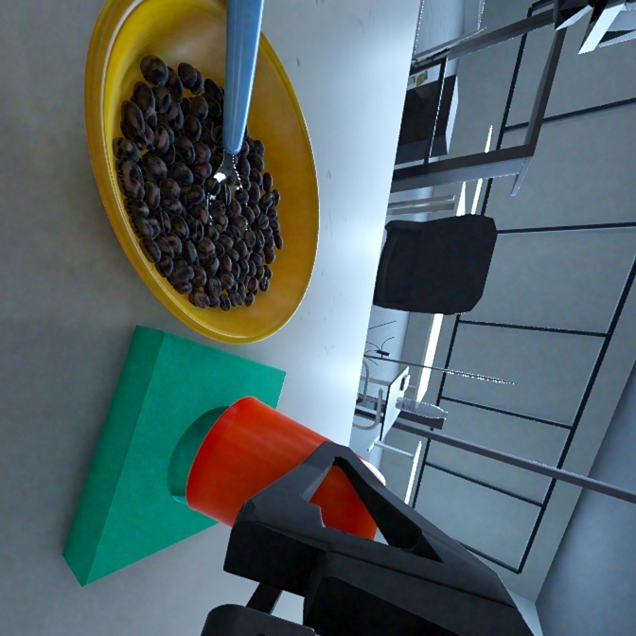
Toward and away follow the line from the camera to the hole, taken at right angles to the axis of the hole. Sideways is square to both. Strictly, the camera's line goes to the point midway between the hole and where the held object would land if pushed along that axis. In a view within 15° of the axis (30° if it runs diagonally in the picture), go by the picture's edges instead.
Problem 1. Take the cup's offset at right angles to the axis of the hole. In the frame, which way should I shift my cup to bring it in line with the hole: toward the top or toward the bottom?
bottom
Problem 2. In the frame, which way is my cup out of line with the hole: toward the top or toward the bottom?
top
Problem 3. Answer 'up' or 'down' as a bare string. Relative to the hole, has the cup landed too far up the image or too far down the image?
up
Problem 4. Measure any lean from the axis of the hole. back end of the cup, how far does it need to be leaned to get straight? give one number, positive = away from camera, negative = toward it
-15°
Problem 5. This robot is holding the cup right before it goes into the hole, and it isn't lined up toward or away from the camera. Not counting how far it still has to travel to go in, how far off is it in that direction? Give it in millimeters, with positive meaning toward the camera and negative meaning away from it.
+22.5 mm
